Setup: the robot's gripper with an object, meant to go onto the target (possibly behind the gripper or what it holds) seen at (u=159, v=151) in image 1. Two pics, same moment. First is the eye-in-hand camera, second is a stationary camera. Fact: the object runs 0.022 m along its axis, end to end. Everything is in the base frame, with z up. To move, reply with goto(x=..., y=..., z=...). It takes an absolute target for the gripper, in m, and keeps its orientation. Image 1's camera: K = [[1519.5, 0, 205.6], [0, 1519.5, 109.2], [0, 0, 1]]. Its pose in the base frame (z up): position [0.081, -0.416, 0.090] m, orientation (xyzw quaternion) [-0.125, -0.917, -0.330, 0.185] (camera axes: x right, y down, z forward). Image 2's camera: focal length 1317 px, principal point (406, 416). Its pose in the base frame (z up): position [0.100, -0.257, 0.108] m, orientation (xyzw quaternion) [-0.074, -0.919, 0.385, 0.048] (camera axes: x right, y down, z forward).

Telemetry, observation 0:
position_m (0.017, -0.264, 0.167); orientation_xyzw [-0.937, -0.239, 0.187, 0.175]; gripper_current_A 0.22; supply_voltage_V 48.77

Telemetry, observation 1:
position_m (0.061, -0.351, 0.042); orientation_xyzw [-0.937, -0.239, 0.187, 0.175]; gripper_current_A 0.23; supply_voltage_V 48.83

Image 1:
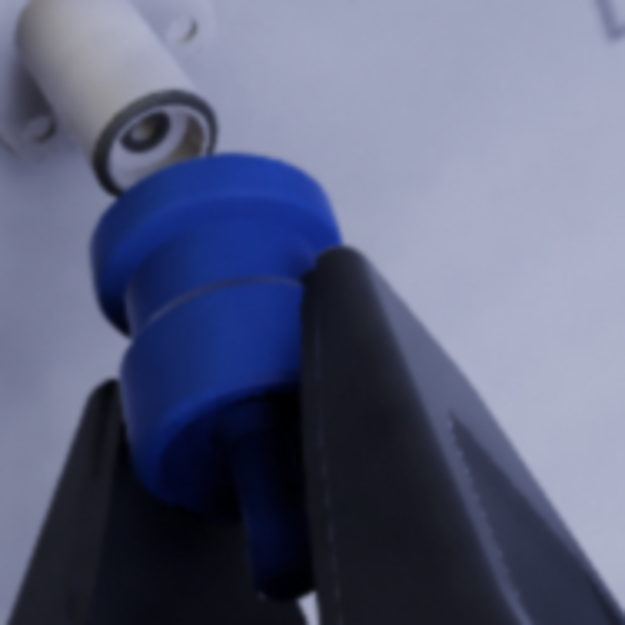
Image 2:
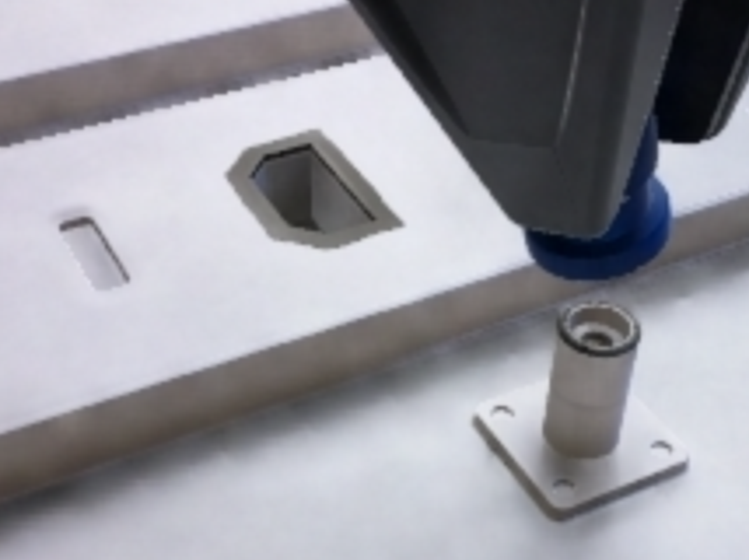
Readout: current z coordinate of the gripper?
0.042
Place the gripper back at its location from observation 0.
goto(x=0.017, y=-0.264, z=0.167)
